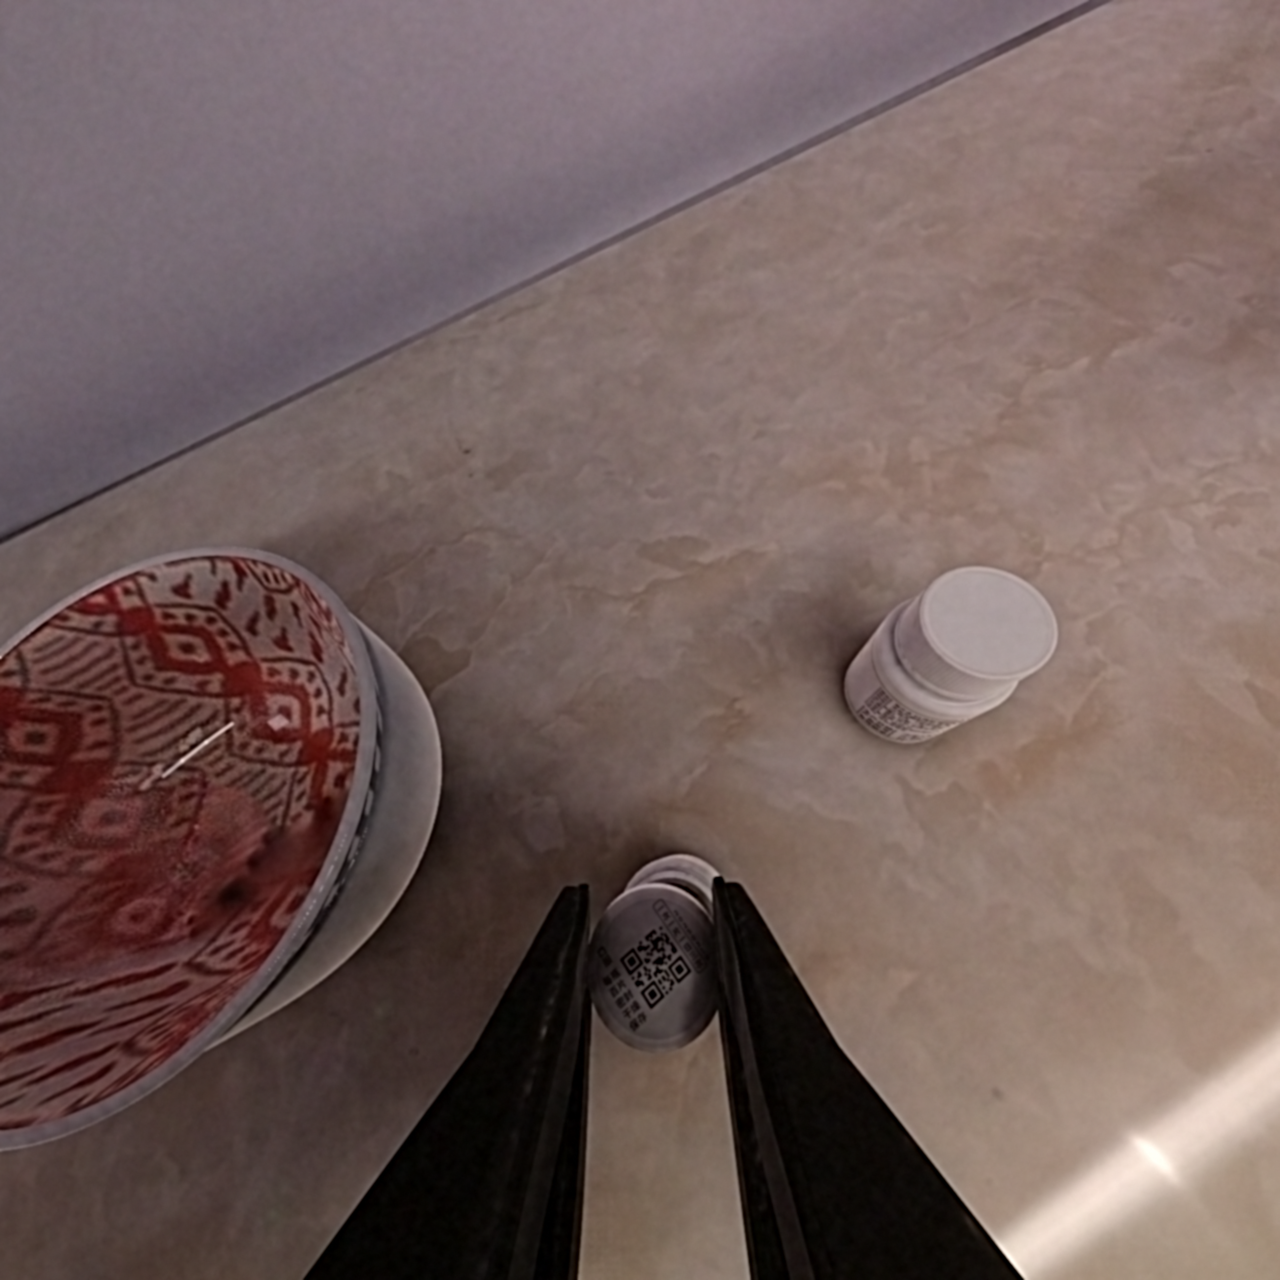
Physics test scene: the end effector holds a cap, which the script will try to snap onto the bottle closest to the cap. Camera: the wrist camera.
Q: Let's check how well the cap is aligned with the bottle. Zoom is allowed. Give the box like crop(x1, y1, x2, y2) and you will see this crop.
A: crop(480, 790, 780, 1090)
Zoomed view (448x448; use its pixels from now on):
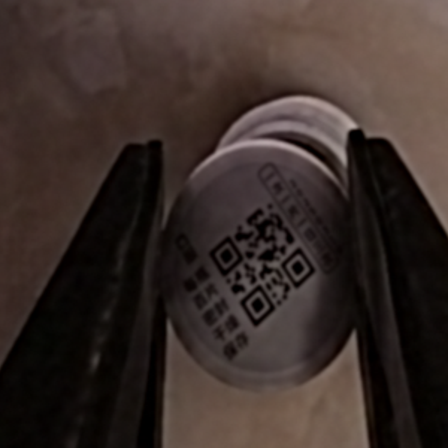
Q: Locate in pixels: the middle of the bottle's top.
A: (284, 215)
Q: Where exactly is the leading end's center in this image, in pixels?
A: (263, 248)
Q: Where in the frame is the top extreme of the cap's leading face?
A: (262, 139)
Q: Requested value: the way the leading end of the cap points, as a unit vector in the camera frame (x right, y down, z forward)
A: [0.04, 0.44, 0.90]
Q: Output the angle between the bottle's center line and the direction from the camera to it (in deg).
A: 10°
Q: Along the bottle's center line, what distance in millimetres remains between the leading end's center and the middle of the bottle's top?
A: Can't tell exactly from nearly end-on: roughly 2 to 15 mm. A look from the side would help.
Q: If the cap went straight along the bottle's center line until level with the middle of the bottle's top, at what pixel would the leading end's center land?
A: (268, 238)
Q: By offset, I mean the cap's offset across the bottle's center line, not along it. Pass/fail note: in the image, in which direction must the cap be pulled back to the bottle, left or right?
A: Right
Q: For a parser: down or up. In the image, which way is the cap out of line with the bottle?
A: down
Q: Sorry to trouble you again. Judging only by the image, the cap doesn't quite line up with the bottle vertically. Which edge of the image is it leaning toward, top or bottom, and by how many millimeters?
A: Bottom, 2.9 mm
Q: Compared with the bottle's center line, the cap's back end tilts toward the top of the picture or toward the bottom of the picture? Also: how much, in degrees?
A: up, 4°
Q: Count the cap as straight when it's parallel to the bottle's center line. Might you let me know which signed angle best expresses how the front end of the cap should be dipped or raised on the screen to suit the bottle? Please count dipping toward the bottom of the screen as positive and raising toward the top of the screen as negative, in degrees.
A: -4°
